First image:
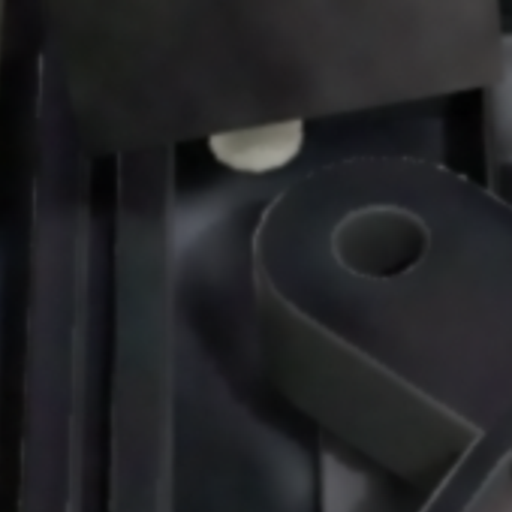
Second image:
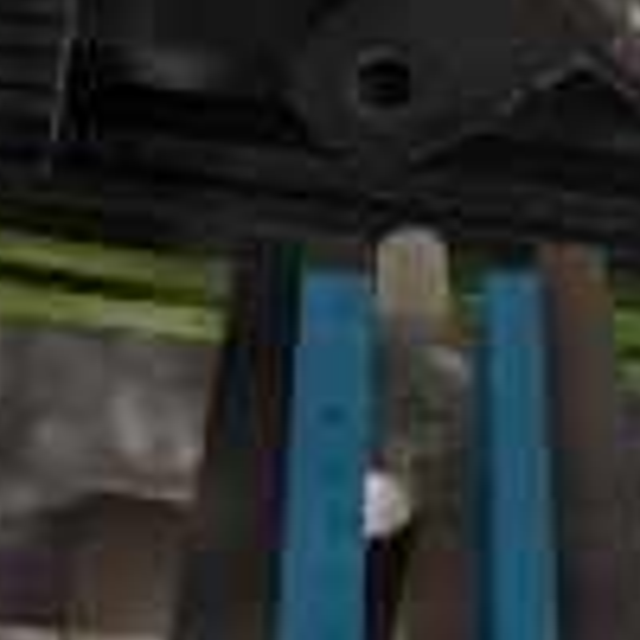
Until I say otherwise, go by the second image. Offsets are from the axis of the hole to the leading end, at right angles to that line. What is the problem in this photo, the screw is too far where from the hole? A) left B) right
B
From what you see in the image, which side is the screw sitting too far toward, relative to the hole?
The right
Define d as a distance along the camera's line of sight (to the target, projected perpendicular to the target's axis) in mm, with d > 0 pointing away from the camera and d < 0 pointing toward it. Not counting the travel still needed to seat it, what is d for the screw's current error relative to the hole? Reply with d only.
6
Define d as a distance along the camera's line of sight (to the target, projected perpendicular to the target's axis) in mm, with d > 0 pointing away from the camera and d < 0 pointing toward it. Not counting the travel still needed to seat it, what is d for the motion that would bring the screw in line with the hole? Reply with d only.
-6
